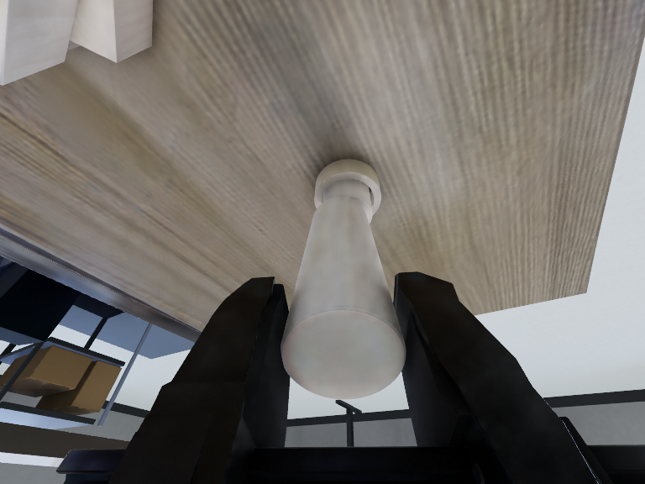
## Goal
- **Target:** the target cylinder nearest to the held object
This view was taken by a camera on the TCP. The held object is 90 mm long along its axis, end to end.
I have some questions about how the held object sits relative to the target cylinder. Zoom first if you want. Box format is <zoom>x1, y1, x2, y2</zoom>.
<zoom>160, 134, 510, 484</zoom>
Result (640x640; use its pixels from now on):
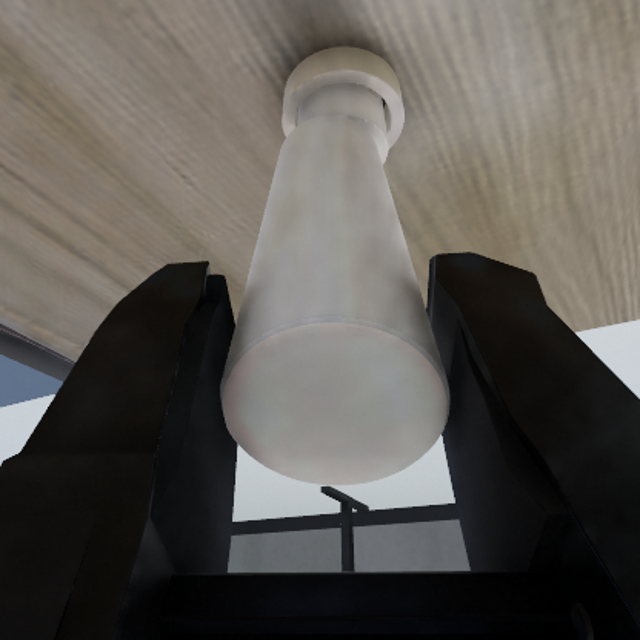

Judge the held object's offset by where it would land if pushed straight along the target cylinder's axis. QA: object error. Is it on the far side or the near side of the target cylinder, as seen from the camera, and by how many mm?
Near side, 5 mm

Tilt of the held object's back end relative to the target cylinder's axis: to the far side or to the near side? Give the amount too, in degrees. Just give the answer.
22° to the near side

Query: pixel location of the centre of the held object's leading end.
(328,164)

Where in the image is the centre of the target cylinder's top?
(342,153)

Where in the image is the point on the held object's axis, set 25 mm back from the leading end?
(329,199)

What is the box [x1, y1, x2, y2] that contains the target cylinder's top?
[296, 116, 389, 185]

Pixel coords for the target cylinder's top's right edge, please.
(389,151)

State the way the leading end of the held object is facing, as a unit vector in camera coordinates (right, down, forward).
[0.05, -0.42, 0.91]

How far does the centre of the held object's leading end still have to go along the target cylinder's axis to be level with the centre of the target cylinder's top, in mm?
10 mm

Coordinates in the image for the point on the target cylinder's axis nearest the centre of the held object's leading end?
(343,174)

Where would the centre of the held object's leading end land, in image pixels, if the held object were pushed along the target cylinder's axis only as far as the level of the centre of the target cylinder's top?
(328,142)

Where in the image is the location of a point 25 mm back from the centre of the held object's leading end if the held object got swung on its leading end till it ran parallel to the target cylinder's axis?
(329,229)
